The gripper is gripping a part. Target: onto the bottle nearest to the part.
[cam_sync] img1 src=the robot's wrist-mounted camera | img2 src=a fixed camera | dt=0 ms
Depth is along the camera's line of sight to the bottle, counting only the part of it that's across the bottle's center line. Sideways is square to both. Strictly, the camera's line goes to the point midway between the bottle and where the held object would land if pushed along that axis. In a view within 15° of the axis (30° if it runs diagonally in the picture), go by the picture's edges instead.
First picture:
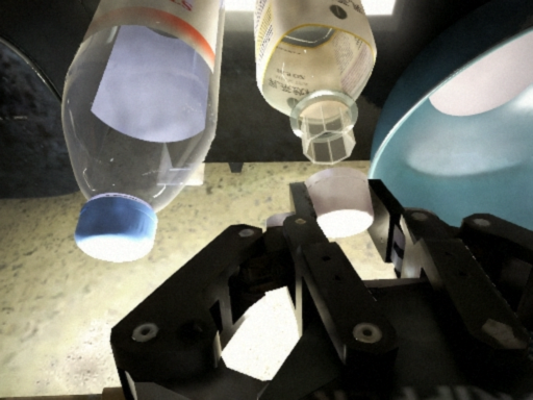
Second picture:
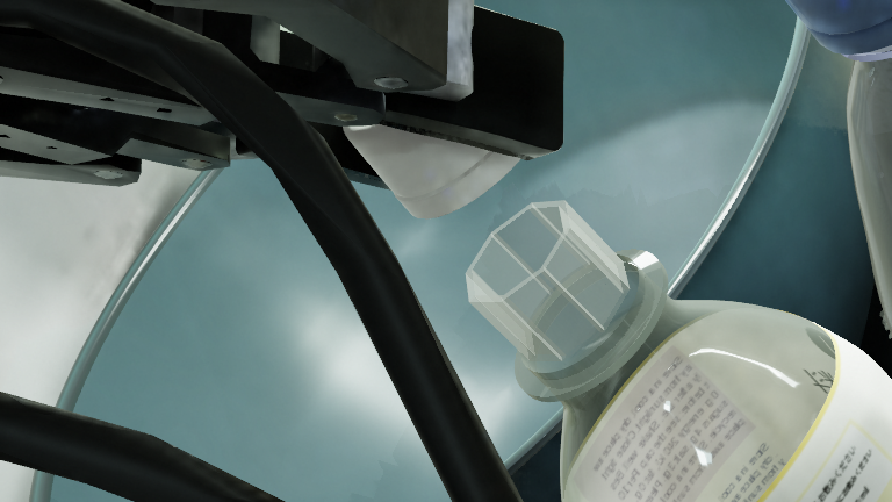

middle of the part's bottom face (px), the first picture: (334, 185)
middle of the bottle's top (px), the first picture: (329, 148)
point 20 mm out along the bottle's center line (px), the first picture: (335, 183)
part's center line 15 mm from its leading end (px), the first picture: (339, 214)
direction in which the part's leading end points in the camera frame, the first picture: [-0.04, -0.86, 0.51]
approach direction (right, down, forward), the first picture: [-0.03, -0.82, 0.57]
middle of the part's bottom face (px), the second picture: (475, 158)
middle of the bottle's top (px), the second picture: (516, 251)
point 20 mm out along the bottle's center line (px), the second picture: (442, 175)
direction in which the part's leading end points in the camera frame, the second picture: [0.61, 0.69, 0.39]
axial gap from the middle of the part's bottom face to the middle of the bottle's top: 15 mm
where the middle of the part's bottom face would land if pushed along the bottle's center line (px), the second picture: (529, 215)
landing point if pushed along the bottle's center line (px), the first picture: (330, 160)
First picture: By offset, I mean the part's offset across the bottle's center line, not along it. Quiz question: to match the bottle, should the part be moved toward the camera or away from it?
Toward it
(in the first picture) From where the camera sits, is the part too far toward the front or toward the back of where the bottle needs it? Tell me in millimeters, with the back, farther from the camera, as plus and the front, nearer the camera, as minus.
+9 mm
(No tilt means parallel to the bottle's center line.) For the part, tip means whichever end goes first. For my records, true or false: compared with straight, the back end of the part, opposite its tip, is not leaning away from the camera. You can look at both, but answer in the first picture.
False
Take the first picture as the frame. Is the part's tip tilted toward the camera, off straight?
Yes.
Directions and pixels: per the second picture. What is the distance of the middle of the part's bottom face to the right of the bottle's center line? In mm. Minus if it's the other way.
6
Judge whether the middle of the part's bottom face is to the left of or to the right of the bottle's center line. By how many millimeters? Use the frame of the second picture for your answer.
right, 6 mm
